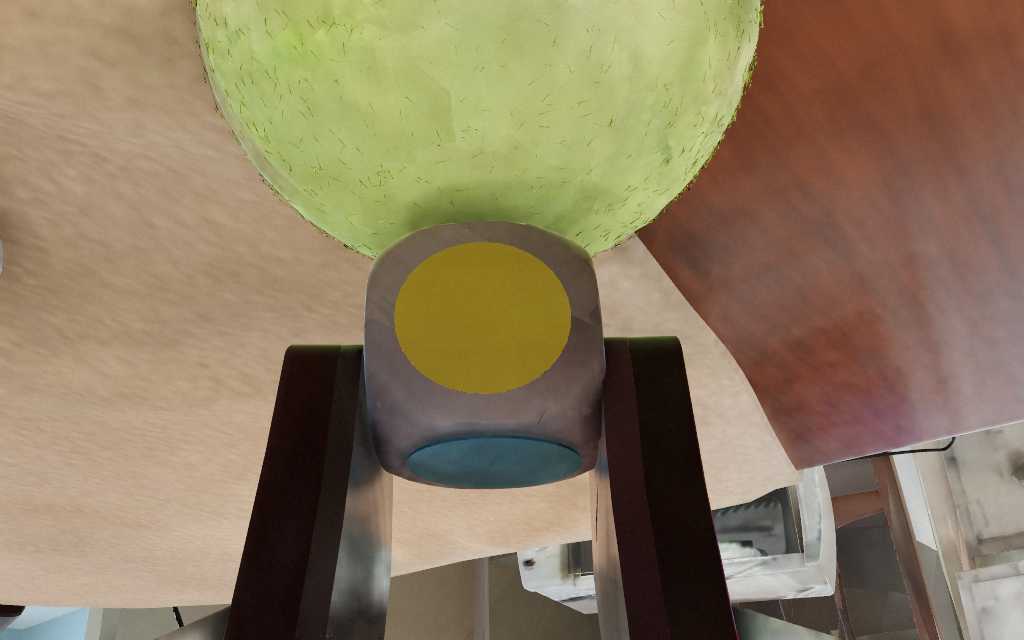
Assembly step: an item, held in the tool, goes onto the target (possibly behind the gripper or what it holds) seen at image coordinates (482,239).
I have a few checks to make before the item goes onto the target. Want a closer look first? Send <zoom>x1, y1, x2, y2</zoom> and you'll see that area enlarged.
<zoom>290, 80, 800, 590</zoom>
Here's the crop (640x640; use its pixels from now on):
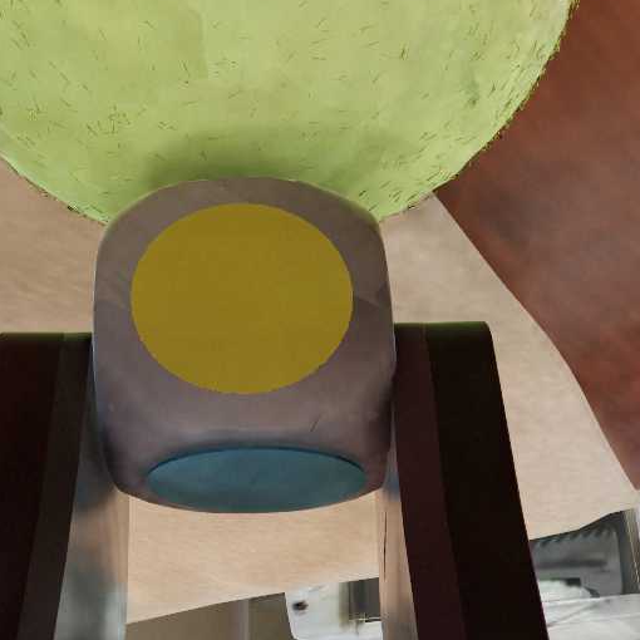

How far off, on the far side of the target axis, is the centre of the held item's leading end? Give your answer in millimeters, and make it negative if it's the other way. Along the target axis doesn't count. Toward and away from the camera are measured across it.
-3.7
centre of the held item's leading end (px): (243, 238)
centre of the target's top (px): (241, 199)
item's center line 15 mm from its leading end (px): (246, 421)
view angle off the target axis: 57 degrees
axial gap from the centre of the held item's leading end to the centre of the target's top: 5.9 mm
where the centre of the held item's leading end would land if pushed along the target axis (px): (242, 174)
